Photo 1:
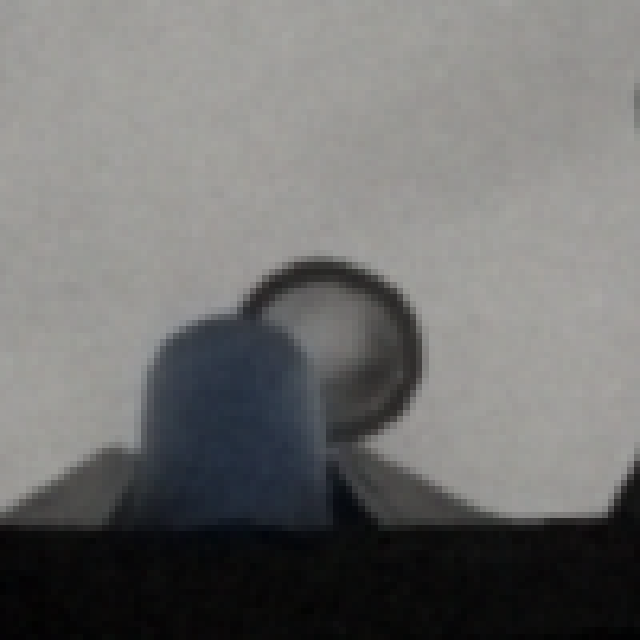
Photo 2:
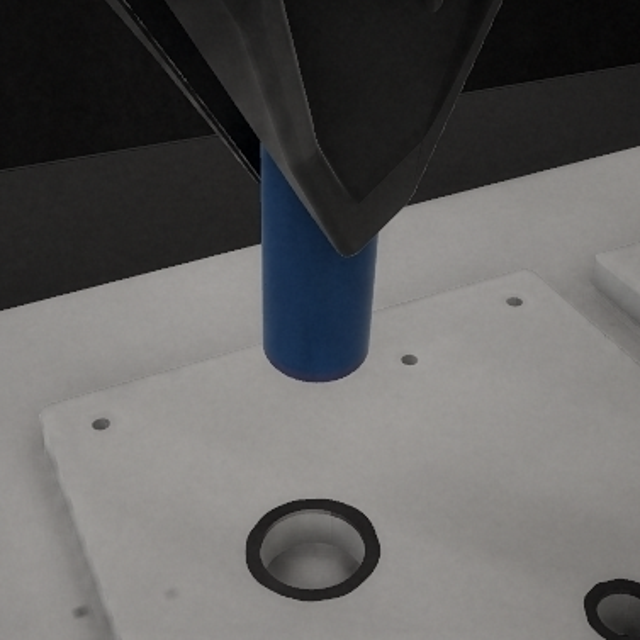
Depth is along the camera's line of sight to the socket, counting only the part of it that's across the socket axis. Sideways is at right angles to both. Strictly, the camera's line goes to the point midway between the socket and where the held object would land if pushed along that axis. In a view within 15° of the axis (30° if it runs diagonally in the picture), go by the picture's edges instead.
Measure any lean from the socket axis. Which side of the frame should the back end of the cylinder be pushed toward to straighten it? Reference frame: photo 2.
Left
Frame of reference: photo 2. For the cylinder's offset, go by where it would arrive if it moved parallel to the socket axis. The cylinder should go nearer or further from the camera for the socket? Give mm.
Nearer, 7.1 mm.
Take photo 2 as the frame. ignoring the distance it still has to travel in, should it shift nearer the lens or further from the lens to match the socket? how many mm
nearer the lens, 7.1 mm
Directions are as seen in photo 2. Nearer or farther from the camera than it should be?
farther
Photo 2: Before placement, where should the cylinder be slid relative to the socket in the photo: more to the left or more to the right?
It should be slid more to the left.
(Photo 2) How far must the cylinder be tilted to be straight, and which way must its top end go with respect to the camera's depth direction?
10 degrees, top end away from the camera
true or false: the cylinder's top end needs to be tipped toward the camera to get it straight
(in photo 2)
false
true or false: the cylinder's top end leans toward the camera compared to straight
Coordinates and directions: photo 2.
true
